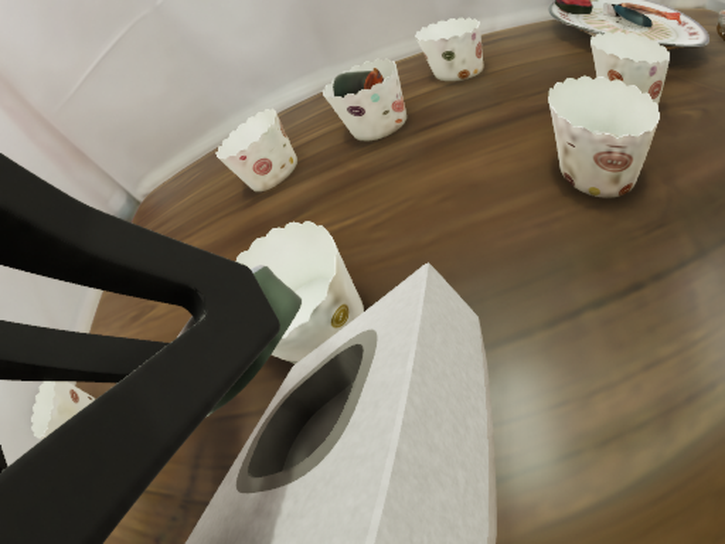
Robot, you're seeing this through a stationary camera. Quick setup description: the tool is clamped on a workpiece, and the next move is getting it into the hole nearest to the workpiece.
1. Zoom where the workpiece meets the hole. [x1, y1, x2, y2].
[140, 224, 460, 544]
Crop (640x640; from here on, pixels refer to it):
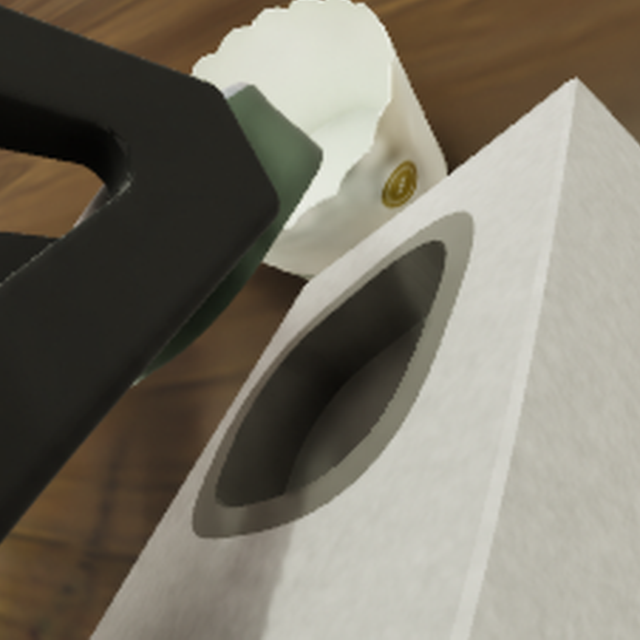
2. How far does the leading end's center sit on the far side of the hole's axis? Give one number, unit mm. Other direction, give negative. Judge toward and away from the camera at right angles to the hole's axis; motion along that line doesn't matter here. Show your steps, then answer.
Leading end at (219, 274), hole at (326, 374)
Gap along the axis ≈ 16.7 mm
Pushed straight in, it lands at (327, 367)
Its miss has a component of 3.3 px further from the camera
Scale that way ≈ 2.48 px/mm
Offset = 3.3 / 2.48 = 1.3 mm
Final answer: 1.3
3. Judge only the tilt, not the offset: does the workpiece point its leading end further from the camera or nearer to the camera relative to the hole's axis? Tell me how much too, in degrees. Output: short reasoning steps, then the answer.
If it were straight, the workpiece would be seen about 85° from end-on
It's seen about 82° from end-on
Its tail end leans 85 - 82 = 3° nearer to the camera, so its leading end points further from the camera
Final answer: 3° further
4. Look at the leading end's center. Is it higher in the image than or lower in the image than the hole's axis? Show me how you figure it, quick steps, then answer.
Leading end at (219, 274), hole at (326, 374)
Gap along the axis ≈ 16.7 mm
Pushed straight in, it lands at (327, 367)
Its miss has a component of 6.2 px toward the top of the picture
Scale that way ≈ 8.37 px/mm
Offset = 6.2 / 8.37 = 0.7 mm
Final answer: higher
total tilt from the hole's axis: 3°
